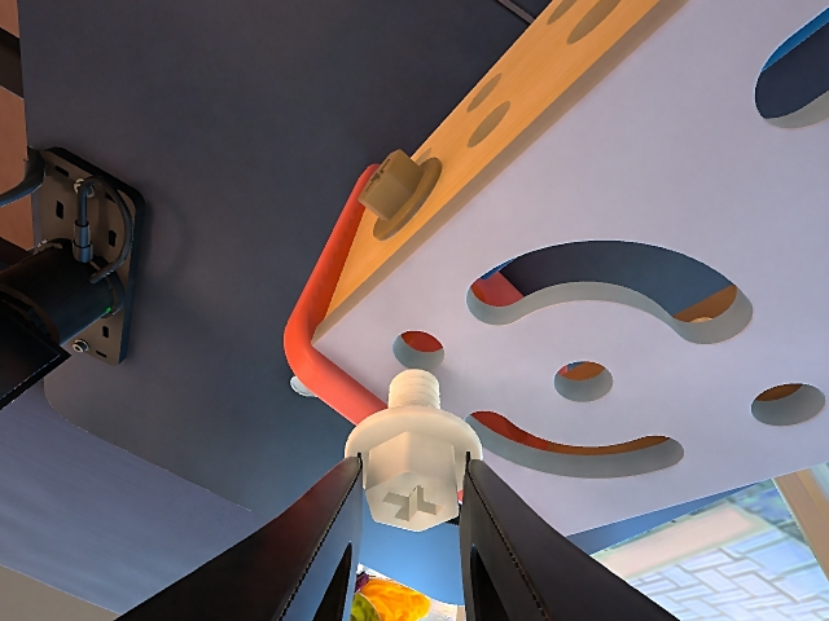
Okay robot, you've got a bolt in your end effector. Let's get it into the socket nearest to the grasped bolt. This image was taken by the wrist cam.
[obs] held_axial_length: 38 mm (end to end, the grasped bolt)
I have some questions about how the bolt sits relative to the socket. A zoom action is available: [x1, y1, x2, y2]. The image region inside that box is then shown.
[210, 230, 500, 520]
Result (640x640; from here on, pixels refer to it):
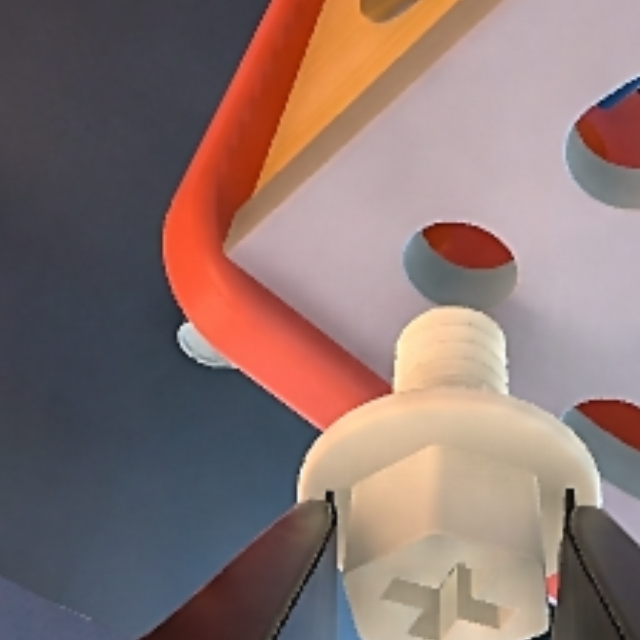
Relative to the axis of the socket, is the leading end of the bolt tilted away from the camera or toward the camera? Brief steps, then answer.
If it were straight, the bolt would be seen about 46° from end-on
It's seen about 42° from end-on
Its back end leans 46 - 42 = 4° toward the camera, so its leading end points away from the camera
Answer: away
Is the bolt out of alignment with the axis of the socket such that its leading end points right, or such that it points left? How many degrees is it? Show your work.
Leading end at (454, 336)
30 mm back along its center line: (452, 531)
If it were straight, that would be at (399, 534)
The difference has a component of 50.3 px right
At about 9.45 px/mm, that's 50.3 / 9.45 = 5.3 mm
Its back end leans asin(5.3 / 30) = 10° that way, so its leading end points left
Answer: left, 10°
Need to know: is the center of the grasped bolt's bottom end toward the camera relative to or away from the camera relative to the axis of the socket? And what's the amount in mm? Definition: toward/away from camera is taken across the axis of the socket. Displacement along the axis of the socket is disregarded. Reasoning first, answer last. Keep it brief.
Leading end at (454, 336), socket at (459, 268)
Gap along the axis ≈ 5.5 mm
Pushed straight in, it lands at (462, 308)
Its miss has a component of 37.2 px away from the camera
Scale that way ≈ 5.42 px/mm
Offset = 37.2 / 5.42 = 6.9 mm
Answer: away, 6.9 mm
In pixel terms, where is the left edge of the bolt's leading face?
(406, 328)
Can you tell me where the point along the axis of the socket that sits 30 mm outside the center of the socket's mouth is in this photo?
(406, 449)
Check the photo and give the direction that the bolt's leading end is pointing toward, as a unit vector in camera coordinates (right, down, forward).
[0.01, -0.54, 0.84]
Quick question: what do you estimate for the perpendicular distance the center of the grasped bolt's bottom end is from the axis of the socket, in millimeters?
7.1 mm
